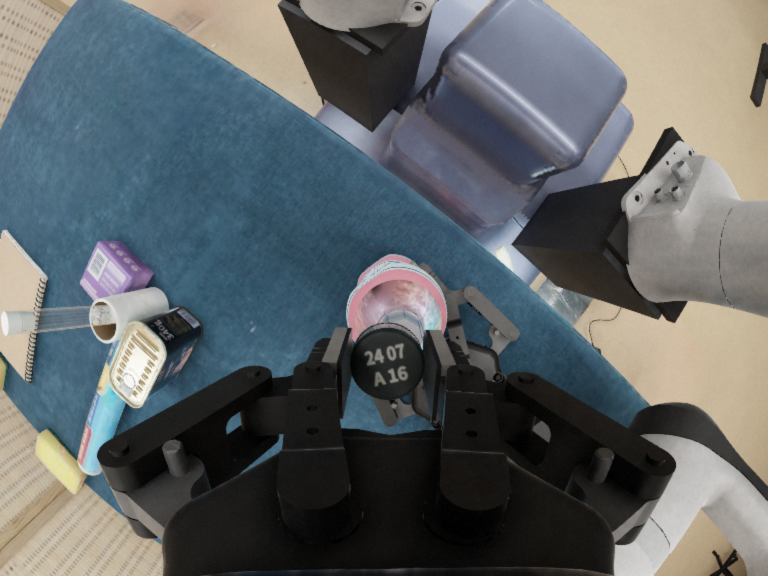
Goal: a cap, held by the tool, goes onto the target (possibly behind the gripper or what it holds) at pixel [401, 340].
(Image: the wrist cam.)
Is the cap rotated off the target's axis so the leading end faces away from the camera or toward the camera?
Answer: away
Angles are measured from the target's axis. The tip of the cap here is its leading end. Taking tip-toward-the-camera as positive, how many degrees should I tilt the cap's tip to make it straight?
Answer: 7 degrees
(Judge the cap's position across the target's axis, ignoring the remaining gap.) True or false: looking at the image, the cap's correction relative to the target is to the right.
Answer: True
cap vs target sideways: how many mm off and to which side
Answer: 7.8 mm, left
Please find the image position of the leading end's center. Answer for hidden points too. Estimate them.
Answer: [387, 356]
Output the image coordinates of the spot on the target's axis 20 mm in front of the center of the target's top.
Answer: [404, 352]
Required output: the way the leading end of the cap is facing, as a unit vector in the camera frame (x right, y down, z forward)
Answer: [0.00, -0.02, 1.00]
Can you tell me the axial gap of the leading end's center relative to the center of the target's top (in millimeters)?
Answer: 24.3 mm
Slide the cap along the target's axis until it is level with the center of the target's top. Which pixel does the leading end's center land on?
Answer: [386, 340]
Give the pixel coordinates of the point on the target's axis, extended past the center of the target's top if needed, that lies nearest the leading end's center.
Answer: [404, 355]
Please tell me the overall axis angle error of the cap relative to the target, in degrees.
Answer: 7°
